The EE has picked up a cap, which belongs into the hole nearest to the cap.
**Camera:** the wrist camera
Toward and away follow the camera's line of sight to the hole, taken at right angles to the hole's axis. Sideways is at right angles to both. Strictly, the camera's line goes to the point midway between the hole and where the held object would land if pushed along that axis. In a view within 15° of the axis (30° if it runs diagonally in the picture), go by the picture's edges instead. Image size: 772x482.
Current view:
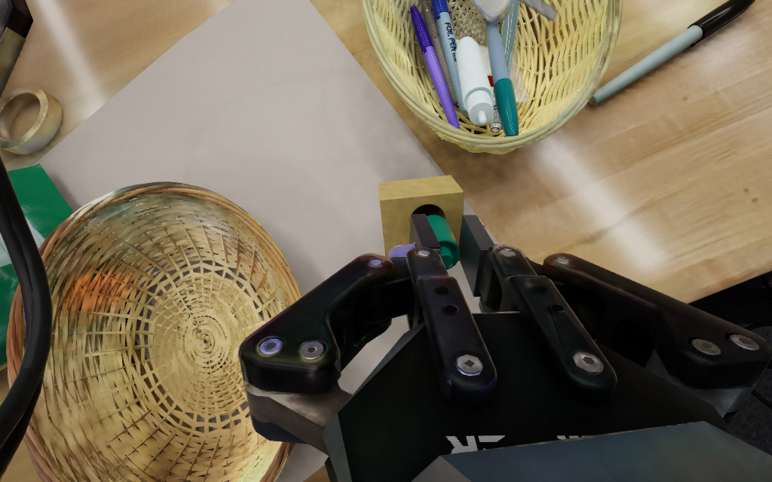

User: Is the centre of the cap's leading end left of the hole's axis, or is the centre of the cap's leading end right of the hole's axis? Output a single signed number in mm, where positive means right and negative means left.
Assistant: 0.5

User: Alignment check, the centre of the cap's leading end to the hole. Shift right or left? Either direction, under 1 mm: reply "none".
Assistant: none

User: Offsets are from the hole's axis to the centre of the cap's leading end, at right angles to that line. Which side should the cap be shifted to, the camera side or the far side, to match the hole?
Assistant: The camera side, 6.2 mm.

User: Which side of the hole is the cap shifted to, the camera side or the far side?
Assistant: The far side, 6.2 mm.

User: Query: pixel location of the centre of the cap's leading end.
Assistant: [432, 231]

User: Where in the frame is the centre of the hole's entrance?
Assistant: [427, 221]

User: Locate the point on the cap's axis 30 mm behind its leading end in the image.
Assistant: [442, 255]

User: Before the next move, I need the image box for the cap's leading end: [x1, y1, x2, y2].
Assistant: [415, 214, 449, 246]

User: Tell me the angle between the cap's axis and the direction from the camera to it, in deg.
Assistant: 25°

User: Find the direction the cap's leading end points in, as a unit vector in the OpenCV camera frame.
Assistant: [-0.04, -0.41, 0.91]

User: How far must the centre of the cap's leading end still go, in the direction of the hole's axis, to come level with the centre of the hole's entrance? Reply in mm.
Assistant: 0.3 mm

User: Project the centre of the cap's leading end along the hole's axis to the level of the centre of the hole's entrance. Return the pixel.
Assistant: [432, 230]

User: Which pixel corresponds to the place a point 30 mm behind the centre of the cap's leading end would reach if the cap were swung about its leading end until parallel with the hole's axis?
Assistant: [442, 256]

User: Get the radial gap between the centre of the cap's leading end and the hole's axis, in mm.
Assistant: 6.2 mm
